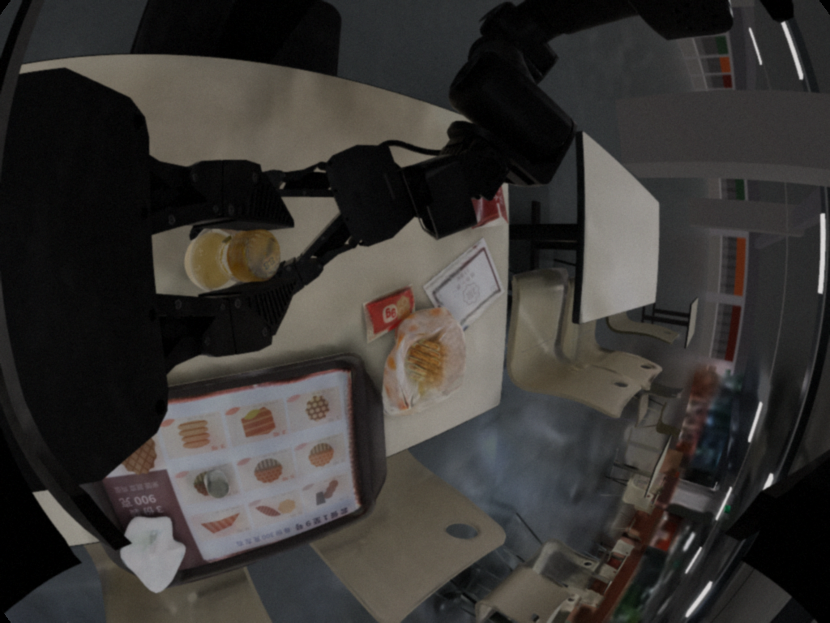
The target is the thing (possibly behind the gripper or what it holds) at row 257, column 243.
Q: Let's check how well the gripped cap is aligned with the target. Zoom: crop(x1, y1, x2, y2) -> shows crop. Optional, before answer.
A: crop(210, 210, 310, 310)
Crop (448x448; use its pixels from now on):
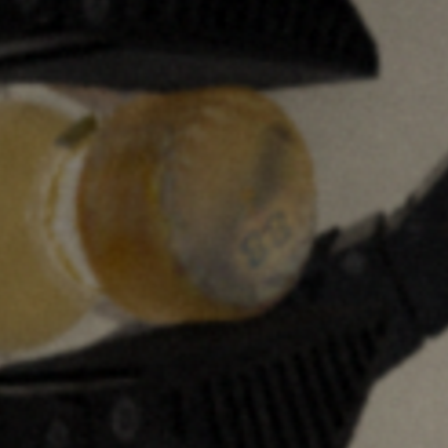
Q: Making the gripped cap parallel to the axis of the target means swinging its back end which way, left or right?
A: left
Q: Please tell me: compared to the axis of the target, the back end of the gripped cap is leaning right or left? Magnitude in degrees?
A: right, 29°
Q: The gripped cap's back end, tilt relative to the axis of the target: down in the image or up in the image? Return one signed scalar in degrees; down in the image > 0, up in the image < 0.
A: -1
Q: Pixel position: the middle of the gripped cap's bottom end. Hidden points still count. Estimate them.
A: (160, 208)
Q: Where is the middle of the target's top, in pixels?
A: (148, 210)
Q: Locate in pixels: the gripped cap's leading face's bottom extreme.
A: (165, 323)
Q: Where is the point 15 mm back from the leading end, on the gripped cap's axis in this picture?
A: (235, 202)
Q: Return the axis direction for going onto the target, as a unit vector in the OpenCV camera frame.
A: [-0.64, -0.11, 0.76]
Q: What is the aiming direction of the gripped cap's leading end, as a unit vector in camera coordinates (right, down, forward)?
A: [-0.93, -0.04, 0.36]
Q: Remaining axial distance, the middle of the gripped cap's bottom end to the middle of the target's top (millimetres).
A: Hard to tell when looking along the axis: about 2 to 26 mm. A look from the side would help.
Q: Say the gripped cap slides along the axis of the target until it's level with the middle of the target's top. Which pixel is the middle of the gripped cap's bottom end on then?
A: (146, 210)
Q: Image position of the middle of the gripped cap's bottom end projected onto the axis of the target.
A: (163, 208)
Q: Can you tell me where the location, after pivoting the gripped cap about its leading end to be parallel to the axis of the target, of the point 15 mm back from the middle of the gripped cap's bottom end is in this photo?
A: (186, 205)
